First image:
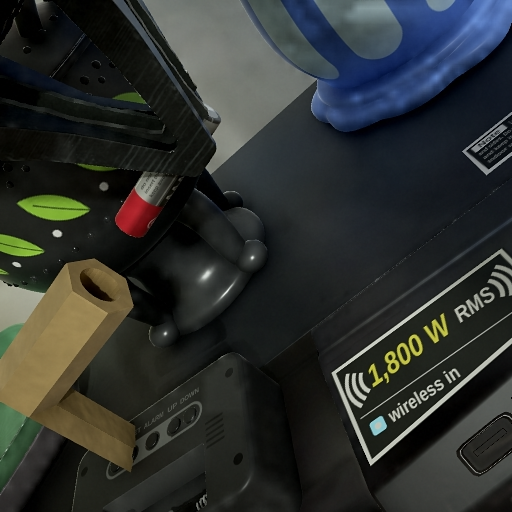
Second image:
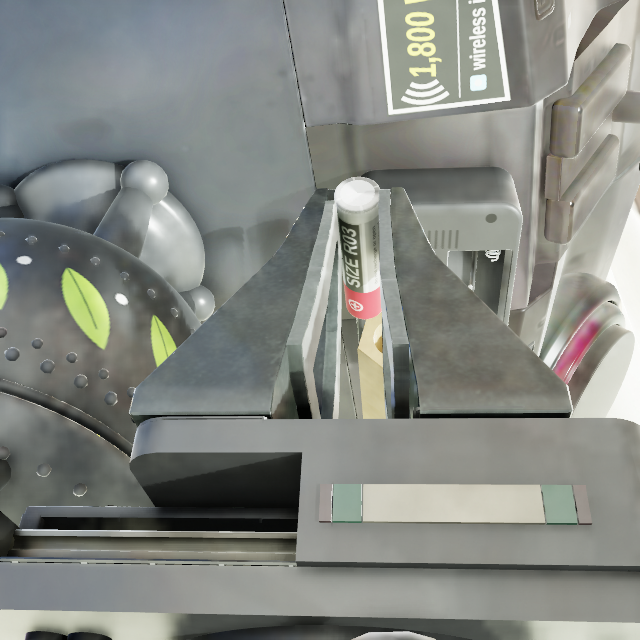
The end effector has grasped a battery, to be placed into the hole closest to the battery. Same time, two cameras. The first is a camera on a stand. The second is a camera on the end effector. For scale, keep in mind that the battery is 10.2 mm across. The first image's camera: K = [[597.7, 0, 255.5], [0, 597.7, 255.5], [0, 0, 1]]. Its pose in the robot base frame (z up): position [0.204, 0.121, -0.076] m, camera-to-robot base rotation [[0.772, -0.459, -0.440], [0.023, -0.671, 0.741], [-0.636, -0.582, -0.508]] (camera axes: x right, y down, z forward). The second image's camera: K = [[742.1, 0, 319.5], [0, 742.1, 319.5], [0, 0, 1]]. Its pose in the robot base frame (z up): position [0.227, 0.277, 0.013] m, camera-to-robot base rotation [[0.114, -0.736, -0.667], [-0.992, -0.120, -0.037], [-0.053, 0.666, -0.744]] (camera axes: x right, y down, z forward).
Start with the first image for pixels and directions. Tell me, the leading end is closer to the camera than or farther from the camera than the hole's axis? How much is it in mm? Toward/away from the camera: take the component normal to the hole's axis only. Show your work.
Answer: The first image: leading end at [127, 229], hole at [100, 284]
The second image: leading end at [365, 306], hole at [397, 337]
Let g be the gap along the axis, d the offset away from the first image's camera, and s the offset to the right in the first image
s ≈ -3.1 mm
In the first image it looks 17.9 mm out along the axis: 0.82 g + 0.57 d + 0.01 s = 17.9
In the second image it looks -8.5 mm across the axis (right is positive): -0.97 d + 0.25 s = -8.5
Solving: g = 16.3 mm, d = 8.0 mm
Answer: 8.0 mm farther
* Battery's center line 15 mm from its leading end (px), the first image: [152, 192]
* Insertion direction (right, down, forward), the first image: [-0.60, 0.69, 0.40]
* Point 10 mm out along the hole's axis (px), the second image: [397, 317]
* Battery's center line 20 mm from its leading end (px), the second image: [362, 261]
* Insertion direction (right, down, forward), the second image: [0.09, 0.58, 0.81]
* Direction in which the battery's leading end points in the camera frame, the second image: [0.09, 0.54, 0.84]
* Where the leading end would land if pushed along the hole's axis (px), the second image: [367, 340]
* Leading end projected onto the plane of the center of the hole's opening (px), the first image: [101, 266]
